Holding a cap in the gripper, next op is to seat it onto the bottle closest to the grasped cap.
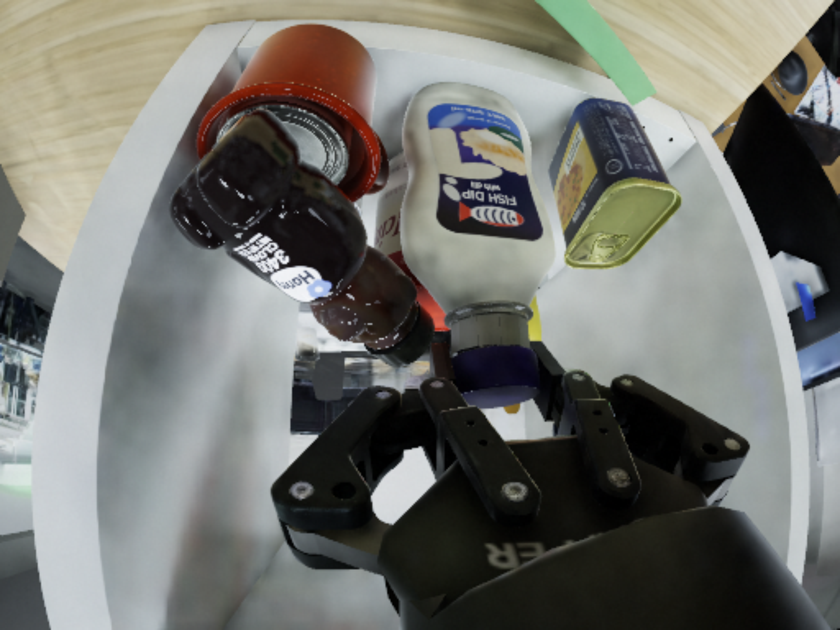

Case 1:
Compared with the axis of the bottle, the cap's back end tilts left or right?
Right
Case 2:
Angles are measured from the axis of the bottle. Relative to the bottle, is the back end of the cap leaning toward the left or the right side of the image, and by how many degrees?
Toward the right side, 2 degrees
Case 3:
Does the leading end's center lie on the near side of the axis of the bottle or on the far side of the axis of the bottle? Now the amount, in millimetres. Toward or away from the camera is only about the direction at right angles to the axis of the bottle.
Hard to tell from this view: somewhere between 1 mm to the near side and 13 mm to the far side. A closer look or another angle would help.
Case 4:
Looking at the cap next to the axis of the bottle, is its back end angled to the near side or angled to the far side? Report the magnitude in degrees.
7 degrees to the near side
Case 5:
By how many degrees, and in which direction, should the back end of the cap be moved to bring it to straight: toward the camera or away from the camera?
7°, away from the camera
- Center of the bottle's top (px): (491, 354)
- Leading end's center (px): (490, 362)
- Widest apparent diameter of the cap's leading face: 92 px
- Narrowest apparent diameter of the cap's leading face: 31 px
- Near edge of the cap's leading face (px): (489, 344)
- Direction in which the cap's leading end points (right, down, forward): [-0.02, -0.89, 0.46]
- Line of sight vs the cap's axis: 71 degrees
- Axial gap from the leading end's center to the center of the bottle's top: 3 mm
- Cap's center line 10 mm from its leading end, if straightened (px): (492, 384)
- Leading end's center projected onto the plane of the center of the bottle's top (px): (490, 355)
